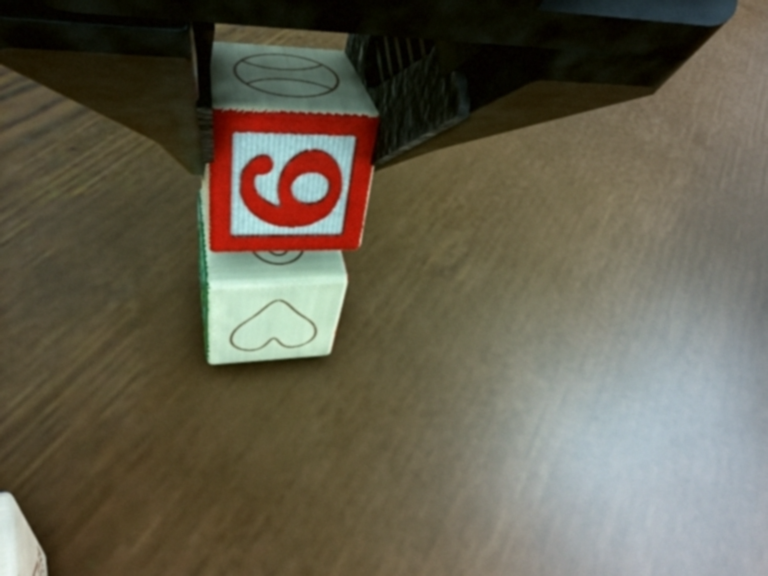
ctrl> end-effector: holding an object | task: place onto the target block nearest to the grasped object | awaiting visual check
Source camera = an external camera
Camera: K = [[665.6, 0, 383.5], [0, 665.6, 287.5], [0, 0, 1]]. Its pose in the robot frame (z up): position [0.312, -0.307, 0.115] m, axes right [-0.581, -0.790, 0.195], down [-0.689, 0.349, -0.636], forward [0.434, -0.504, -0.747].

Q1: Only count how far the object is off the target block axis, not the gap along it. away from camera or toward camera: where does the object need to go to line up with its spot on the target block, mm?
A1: away from camera, 1.6 mm

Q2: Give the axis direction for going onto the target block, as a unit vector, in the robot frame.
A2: [0.00, 0.00, -1.00]

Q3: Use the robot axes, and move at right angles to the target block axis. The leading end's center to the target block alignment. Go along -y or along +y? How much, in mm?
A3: 0.3 mm -y

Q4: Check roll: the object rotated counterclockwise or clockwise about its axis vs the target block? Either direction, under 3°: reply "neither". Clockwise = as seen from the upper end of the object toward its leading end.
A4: neither

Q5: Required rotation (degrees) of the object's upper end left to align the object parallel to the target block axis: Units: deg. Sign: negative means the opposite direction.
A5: -1

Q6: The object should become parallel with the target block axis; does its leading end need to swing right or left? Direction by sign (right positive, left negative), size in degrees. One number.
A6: -1

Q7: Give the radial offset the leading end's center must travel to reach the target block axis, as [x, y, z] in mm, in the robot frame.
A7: [1.7, -0.3, 0.0]

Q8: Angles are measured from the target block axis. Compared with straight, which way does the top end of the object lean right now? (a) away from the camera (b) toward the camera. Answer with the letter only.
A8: a

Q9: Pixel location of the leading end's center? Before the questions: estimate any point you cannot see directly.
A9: (277, 211)

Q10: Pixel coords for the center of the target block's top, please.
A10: (271, 230)

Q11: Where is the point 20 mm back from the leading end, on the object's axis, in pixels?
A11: (283, 125)

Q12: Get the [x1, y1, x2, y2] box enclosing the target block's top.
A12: [197, 184, 350, 285]

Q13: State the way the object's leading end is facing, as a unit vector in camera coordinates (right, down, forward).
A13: [-0.16, 0.77, 0.62]

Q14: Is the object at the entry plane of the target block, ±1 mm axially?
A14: No

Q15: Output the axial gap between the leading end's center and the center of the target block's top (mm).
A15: 7.4

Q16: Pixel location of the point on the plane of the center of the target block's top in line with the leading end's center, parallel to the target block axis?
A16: (274, 235)
